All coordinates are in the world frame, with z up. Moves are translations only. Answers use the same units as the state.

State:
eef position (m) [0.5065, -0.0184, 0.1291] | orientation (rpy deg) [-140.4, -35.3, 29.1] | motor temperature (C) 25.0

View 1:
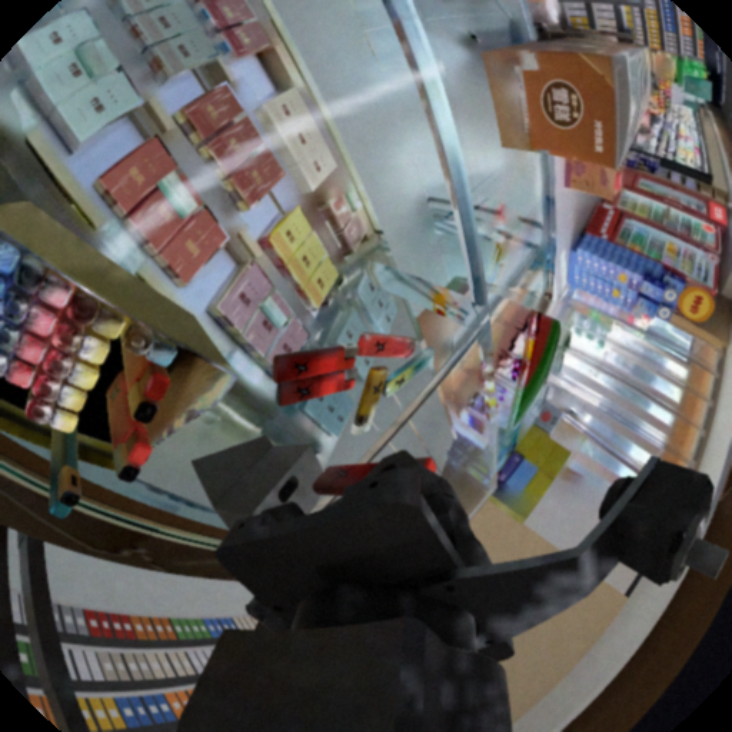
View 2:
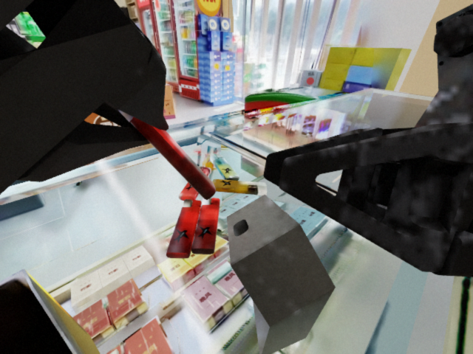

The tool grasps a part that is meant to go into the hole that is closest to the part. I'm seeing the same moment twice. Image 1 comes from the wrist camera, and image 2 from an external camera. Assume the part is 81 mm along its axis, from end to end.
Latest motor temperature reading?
25.0 C
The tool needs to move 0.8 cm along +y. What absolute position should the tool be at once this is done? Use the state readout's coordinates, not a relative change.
[0.5065, -0.0104, 0.1291]
